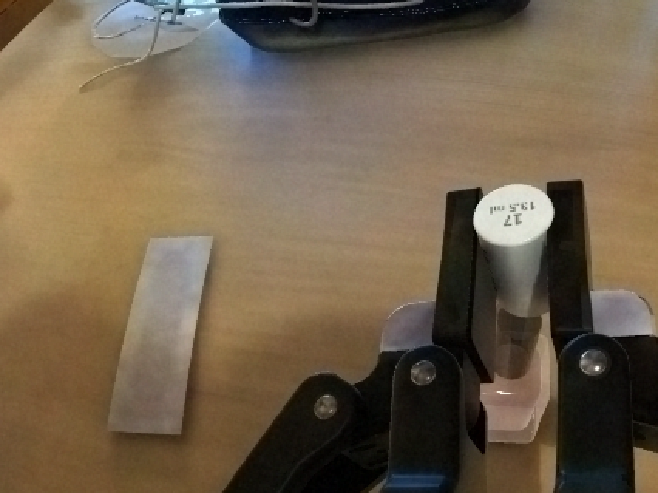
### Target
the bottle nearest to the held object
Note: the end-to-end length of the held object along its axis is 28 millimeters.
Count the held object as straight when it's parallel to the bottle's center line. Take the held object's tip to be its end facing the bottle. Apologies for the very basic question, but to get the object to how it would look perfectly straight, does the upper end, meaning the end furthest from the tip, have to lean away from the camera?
Yes
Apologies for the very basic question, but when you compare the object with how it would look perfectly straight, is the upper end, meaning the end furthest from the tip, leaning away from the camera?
No
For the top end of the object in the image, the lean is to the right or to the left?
left
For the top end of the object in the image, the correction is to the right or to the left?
right
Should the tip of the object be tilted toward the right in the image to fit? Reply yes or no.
no
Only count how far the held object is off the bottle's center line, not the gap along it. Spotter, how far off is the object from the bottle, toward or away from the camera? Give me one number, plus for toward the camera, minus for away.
+7.2 mm
